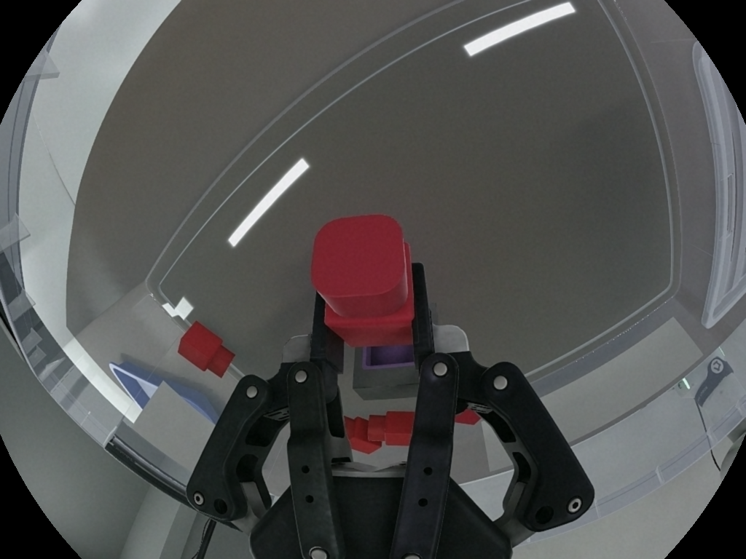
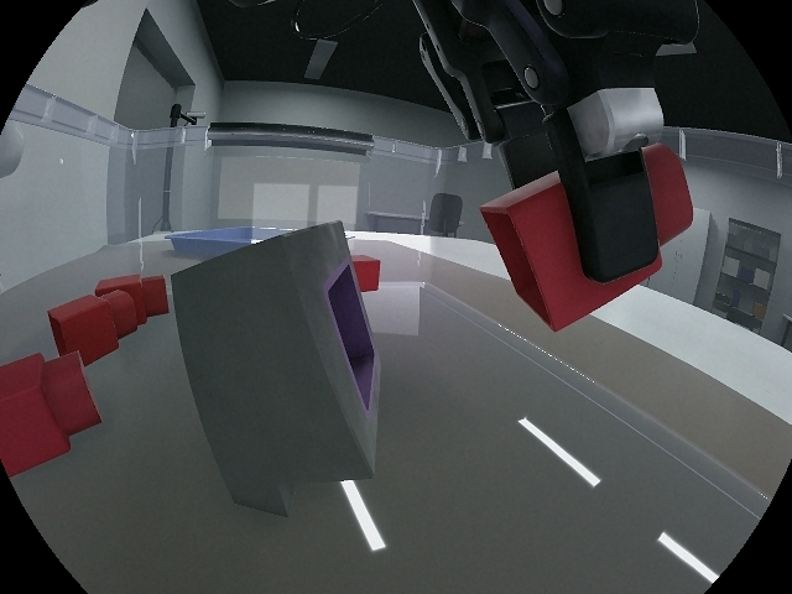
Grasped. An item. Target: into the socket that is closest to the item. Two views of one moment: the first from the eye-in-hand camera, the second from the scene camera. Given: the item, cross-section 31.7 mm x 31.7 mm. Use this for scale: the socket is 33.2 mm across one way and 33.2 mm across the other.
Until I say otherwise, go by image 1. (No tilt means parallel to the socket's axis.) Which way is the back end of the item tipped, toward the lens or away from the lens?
Toward the lens
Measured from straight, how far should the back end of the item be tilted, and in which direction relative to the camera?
16°, away from the camera
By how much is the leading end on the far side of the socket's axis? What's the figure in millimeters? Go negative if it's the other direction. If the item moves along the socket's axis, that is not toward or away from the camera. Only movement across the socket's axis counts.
-11.0
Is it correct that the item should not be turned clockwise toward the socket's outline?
Yes
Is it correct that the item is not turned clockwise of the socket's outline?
No
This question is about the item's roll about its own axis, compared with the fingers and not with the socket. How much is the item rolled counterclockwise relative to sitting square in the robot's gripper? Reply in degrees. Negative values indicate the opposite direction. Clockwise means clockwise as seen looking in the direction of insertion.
-2
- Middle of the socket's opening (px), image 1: [391, 340]
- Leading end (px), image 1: [381, 314]
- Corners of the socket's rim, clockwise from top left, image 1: [367, 321], [415, 315], [419, 361], [365, 366]
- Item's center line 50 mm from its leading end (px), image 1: [361, 264]
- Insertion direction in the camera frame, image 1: [0.24, 0.64, 0.73]
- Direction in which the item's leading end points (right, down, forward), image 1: [0.16, 0.43, 0.89]
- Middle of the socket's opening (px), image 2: [356, 330]
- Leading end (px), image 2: [514, 262]
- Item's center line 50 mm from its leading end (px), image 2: [644, 194]
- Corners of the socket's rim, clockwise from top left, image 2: [349, 263], [374, 353], [368, 413], [327, 292]
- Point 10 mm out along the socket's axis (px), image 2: [391, 323]
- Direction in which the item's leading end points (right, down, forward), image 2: [-0.88, 0.44, 0.21]
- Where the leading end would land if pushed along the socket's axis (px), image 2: [344, 300]
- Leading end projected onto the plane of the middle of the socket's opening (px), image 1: [397, 354]
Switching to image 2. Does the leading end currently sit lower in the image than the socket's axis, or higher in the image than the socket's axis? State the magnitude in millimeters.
Higher, 8.8 mm
